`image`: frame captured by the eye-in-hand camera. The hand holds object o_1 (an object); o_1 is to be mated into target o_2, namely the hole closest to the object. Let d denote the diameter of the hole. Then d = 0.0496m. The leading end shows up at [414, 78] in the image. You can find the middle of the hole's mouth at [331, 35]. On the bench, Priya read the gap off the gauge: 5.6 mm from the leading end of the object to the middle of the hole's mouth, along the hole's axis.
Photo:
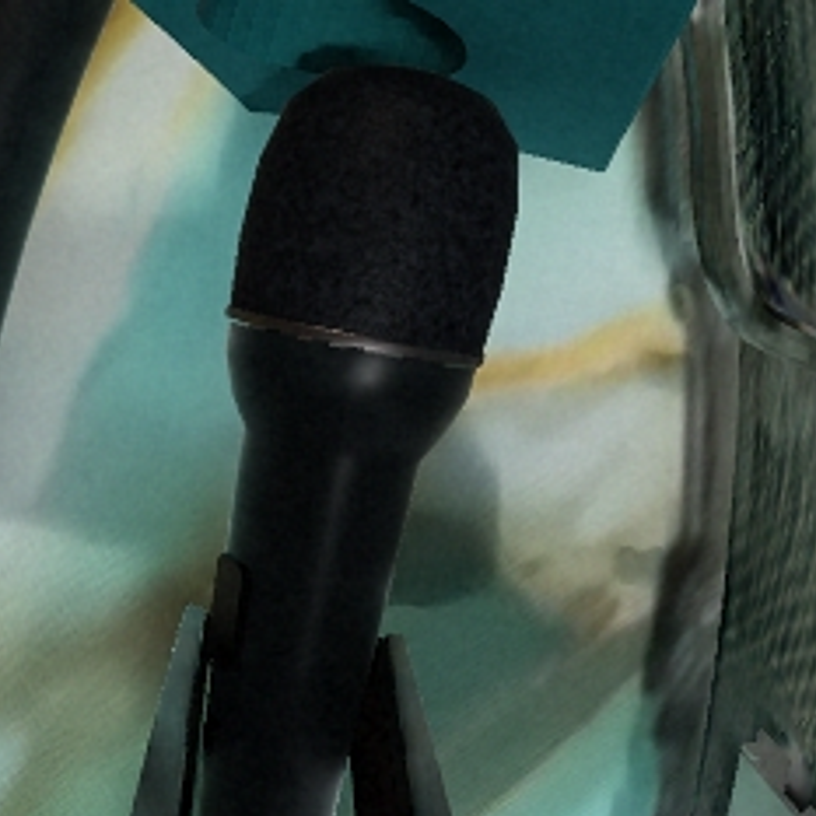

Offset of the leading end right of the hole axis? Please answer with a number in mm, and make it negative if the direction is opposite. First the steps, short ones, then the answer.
Leading end at [414, 78], hole at [331, 35]
Gap along the axis ≈ 5.6 mm
Pushed straight in, it lands at [421, 52]
Its miss has a component of 91.6 px right
Scale that way ≈ 5.52 px/mm
Offset = 91.6 / 5.52 = 16.6 mm
=> 16.6
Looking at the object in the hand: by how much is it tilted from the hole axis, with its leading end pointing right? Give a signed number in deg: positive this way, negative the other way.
0
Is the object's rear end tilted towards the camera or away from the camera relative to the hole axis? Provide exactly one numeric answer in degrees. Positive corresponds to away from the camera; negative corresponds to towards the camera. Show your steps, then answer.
If it were straight, the object would be seen about 70° from end-on
It's seen about 75° from end-on
Its rear end leans 75 - 70 = 5° away from the camera, so its leading end points towards the camera
=> 5
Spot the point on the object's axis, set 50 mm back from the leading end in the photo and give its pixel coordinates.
[356, 328]
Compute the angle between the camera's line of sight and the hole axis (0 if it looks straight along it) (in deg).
68°
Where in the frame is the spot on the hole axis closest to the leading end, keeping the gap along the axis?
[324, 60]
